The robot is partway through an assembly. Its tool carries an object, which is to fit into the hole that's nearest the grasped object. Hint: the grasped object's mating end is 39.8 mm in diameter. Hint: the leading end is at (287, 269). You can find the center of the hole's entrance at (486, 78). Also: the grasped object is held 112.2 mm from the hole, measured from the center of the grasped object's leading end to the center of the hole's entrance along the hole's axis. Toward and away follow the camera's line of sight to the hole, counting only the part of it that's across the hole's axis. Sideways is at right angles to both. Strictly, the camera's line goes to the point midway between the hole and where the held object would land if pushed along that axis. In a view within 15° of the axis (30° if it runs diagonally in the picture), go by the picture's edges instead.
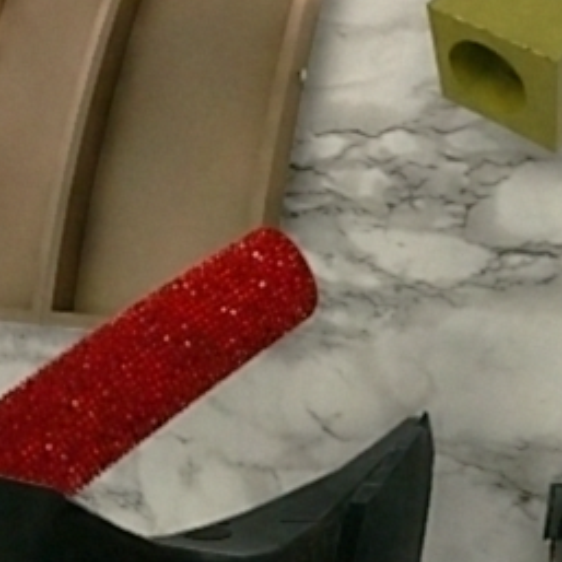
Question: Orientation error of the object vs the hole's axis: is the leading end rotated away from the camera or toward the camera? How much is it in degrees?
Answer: 17.6 degrees away
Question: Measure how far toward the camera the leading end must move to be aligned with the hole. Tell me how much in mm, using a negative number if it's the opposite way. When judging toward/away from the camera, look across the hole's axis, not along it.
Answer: 11.6
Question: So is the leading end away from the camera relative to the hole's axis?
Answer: Yes
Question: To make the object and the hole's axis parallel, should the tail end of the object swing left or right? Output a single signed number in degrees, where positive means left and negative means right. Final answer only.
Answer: -16.1
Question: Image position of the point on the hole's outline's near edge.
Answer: (505, 59)
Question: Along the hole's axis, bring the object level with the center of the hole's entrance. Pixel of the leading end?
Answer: (462, 74)
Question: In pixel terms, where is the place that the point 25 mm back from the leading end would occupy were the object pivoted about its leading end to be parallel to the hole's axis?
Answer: (246, 321)
